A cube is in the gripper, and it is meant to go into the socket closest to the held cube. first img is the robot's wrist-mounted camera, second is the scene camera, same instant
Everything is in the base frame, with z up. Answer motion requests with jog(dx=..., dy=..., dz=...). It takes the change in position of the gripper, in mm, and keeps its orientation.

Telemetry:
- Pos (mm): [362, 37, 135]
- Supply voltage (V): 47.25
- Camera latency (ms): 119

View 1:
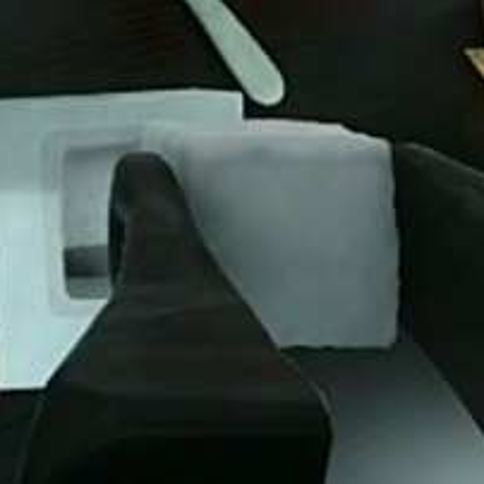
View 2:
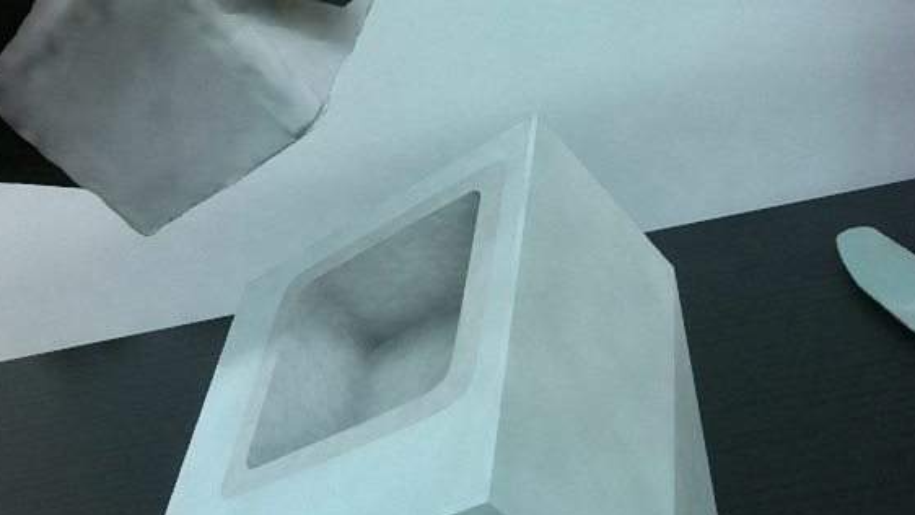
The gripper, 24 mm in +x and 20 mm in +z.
jog(dx=24, dy=0, dz=20)
